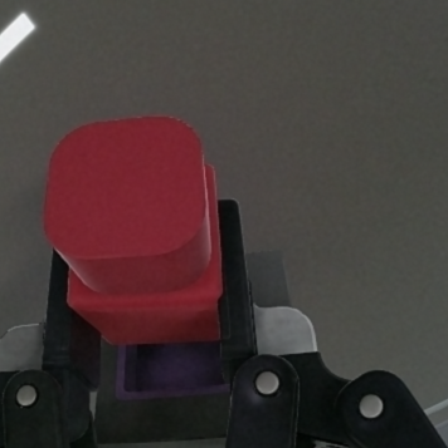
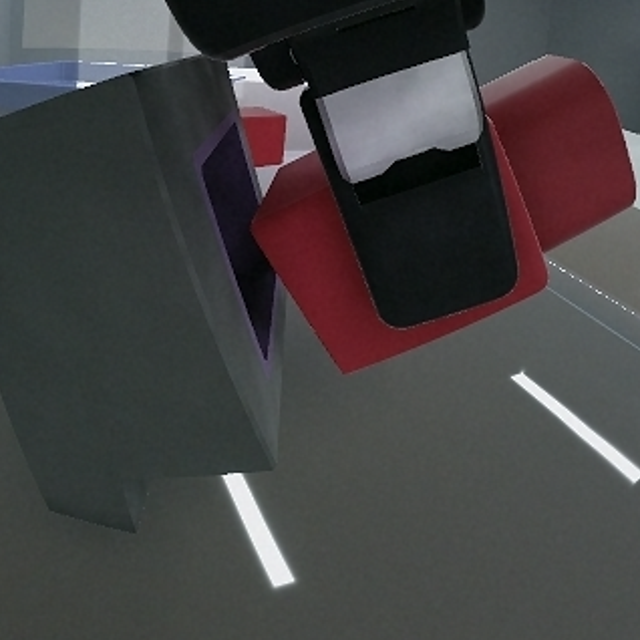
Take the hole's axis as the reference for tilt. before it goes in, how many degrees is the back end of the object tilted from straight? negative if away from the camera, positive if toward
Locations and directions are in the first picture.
+16°

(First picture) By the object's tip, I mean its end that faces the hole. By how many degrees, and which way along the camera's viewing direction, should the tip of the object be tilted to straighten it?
16° toward the camera

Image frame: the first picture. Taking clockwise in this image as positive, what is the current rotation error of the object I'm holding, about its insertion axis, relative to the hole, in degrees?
+2°

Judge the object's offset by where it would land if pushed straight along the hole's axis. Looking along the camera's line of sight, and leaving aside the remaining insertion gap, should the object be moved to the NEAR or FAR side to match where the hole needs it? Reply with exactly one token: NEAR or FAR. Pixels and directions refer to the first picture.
NEAR

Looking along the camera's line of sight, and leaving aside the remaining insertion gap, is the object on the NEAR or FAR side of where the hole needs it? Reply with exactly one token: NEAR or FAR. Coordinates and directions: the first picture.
FAR

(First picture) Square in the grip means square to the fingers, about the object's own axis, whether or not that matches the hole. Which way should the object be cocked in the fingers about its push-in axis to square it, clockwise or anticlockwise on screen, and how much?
anticlockwise, 2°

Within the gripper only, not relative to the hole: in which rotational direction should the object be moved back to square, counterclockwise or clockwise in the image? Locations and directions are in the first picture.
Counterclockwise

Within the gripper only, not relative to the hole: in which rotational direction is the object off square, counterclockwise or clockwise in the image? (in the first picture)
Clockwise
